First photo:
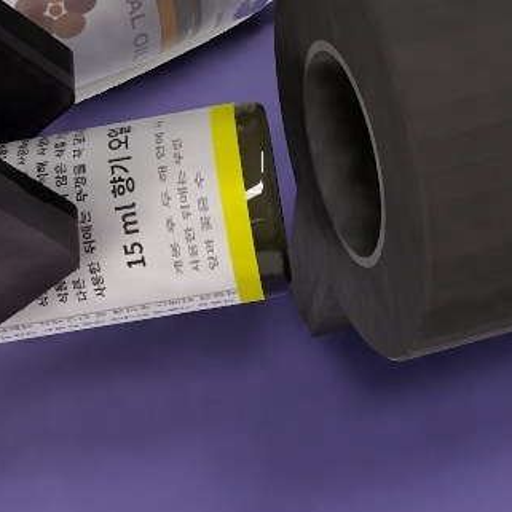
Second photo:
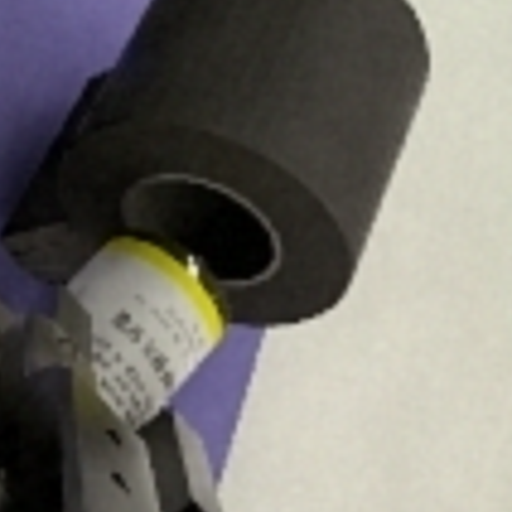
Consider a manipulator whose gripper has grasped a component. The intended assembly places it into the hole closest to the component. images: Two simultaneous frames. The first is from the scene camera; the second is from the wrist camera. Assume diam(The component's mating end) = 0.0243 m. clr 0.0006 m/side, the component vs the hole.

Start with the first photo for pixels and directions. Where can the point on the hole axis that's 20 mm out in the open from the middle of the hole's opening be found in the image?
x=182, y=194
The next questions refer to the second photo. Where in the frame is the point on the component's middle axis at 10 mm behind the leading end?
x=136, y=321
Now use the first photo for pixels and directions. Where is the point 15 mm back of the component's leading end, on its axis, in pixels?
x=157, y=216
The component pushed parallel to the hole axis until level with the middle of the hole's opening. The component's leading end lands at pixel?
x=342, y=180
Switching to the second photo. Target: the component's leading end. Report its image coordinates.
x=173, y=280
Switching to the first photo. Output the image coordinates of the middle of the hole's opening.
x=341, y=155
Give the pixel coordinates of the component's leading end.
x=279, y=196
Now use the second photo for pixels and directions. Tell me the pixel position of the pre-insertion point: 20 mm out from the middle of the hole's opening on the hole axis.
x=154, y=329
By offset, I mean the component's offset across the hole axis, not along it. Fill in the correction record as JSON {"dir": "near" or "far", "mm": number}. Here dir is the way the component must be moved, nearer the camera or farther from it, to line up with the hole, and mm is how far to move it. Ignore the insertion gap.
{"dir": "near", "mm": 3.6}
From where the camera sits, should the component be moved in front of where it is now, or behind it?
in front
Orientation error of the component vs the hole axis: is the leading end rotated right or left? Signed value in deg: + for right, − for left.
+15
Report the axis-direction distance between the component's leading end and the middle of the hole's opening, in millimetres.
8.1
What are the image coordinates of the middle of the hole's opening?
x=200, y=232
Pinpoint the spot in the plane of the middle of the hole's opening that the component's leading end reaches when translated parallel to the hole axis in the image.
x=191, y=242
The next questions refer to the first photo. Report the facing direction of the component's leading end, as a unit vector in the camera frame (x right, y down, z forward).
[0.98, -0.15, -0.08]
